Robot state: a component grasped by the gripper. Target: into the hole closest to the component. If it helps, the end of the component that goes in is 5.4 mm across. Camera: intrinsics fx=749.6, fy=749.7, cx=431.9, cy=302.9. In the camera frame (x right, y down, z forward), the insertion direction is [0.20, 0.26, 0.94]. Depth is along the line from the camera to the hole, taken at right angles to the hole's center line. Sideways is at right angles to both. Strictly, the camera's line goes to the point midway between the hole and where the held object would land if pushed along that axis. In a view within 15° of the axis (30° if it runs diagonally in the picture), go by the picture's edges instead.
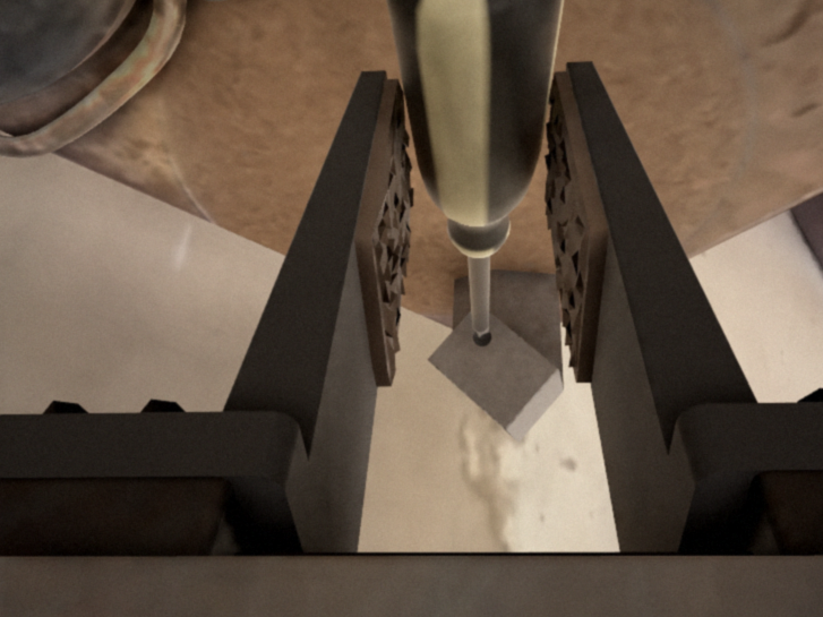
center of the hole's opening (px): (482, 337)
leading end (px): (480, 333)
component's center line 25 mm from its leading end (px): (480, 314)
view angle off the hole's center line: 15°
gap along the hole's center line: 0.0068 m
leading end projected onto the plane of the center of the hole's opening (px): (483, 338)
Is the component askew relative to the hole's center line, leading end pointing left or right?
left
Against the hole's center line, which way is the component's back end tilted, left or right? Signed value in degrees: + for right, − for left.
+7
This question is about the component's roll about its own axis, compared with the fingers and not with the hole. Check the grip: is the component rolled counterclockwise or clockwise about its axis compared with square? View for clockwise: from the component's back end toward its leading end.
counterclockwise
